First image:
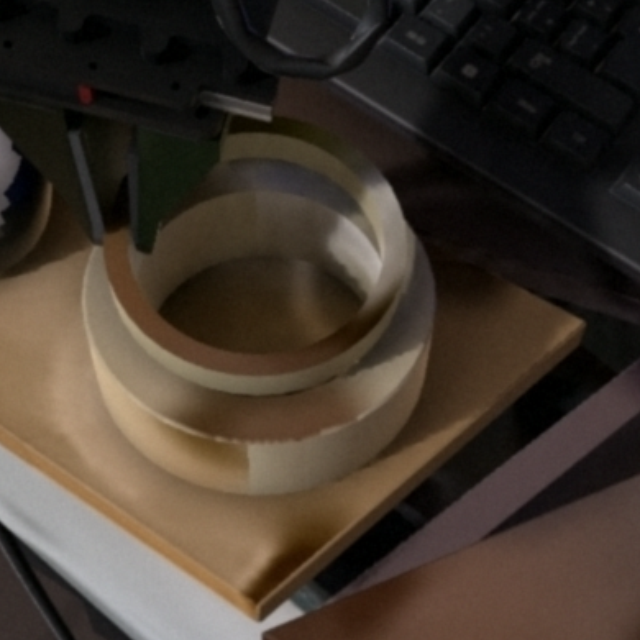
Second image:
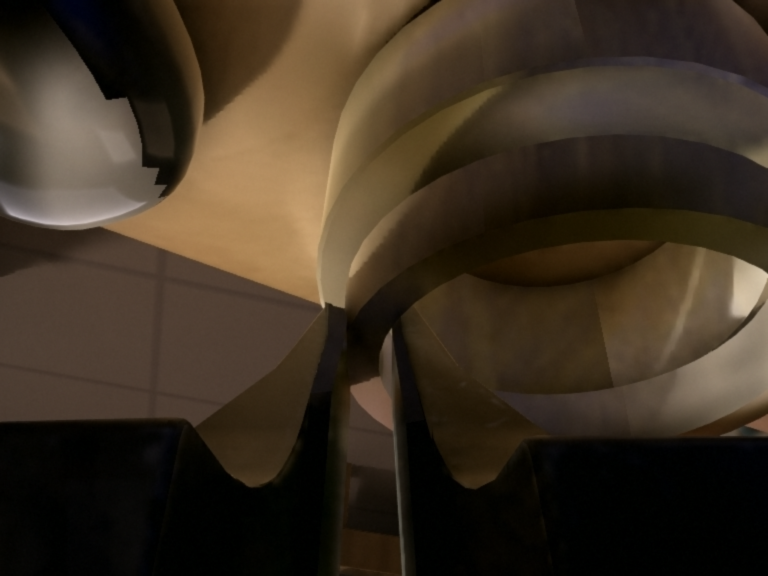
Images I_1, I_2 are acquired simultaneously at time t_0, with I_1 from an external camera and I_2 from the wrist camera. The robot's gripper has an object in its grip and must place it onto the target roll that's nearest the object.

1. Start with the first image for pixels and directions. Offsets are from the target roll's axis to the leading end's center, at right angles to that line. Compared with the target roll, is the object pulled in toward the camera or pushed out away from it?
Pushed out
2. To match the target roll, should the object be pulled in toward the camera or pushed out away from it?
Pulled in
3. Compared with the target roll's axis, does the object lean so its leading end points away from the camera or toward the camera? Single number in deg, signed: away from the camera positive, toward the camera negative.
7
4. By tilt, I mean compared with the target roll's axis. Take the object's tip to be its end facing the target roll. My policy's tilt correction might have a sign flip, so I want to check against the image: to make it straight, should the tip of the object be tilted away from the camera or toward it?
The tip should be tilted toward the camera.
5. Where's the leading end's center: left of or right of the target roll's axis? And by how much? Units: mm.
left, 1 mm
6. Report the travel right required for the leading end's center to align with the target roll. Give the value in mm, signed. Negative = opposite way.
1
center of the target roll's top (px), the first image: [264, 290]
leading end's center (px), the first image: [259, 262]
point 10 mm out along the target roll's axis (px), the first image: [263, 273]
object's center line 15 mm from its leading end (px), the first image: [258, 240]
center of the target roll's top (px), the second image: [572, 292]
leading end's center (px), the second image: [570, 304]
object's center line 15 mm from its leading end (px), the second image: [580, 369]
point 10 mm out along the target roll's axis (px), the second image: [578, 328]
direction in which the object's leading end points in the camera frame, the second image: [0.02, -0.81, 0.59]
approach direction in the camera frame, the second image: [0.04, -0.73, 0.68]
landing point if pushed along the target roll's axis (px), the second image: [565, 275]
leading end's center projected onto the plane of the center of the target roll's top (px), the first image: [260, 275]
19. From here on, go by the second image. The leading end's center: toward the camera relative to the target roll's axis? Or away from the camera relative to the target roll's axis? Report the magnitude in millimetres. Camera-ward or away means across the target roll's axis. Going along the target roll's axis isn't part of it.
toward, 6 mm
